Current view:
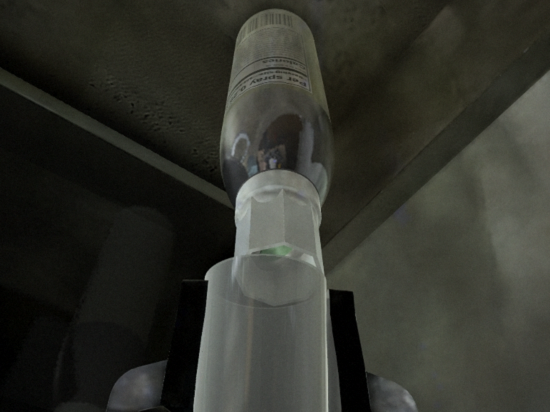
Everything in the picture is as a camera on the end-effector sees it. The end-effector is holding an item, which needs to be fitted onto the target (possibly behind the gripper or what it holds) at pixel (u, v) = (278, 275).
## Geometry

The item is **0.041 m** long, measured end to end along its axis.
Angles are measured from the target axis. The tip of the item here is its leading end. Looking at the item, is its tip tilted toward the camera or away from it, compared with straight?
toward
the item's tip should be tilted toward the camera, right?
no
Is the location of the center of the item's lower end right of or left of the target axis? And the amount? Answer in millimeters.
left, 4 mm
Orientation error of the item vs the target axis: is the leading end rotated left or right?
right
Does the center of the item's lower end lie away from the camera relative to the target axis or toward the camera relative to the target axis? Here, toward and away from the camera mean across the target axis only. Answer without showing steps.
toward
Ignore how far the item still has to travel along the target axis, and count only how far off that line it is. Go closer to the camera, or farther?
Farther.
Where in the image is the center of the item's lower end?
(265, 284)
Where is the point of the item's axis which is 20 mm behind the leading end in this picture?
(263, 351)
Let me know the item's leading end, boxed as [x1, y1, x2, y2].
[204, 253, 326, 309]
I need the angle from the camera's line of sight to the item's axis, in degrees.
64°
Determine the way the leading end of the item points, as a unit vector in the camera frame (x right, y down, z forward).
[0.02, -0.81, 0.58]
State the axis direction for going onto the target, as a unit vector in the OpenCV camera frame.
[-0.01, -0.61, 0.79]
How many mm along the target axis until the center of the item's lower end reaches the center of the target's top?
13 mm
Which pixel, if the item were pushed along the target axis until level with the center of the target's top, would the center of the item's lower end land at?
(265, 254)
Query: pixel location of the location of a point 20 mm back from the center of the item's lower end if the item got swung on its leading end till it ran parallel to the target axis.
(265, 340)
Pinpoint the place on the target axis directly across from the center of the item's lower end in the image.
(279, 305)
